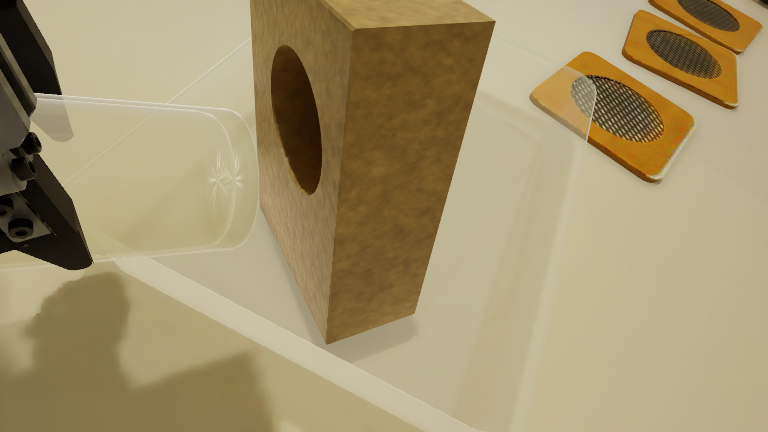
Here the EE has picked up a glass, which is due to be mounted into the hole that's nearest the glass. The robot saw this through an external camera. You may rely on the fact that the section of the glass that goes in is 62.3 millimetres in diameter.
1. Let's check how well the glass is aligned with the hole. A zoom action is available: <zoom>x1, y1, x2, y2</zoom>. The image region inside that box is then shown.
<zoom>80, 0, 480, 400</zoom>
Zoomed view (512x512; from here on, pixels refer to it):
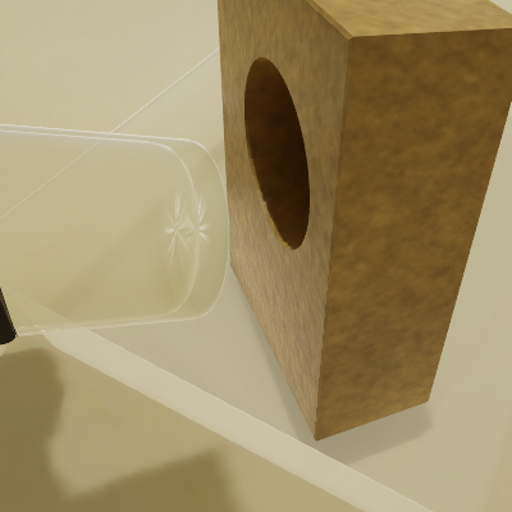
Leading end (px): [199, 230]
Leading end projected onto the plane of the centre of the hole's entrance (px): [275, 216]
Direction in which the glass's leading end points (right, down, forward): [0.80, -0.05, 0.60]
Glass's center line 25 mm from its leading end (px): [124, 230]
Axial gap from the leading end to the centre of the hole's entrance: 28.2 mm

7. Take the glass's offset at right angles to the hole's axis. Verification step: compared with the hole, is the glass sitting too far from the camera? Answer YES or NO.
YES

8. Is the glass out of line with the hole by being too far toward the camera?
No

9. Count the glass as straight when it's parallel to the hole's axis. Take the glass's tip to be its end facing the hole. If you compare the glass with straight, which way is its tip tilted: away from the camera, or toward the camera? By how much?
Away from the camera, 10.2 degrees

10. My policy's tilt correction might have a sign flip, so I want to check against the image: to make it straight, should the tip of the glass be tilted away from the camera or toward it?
The tip should be tilted toward the camera.
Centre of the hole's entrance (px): [273, 157]
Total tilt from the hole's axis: 14.3 degrees
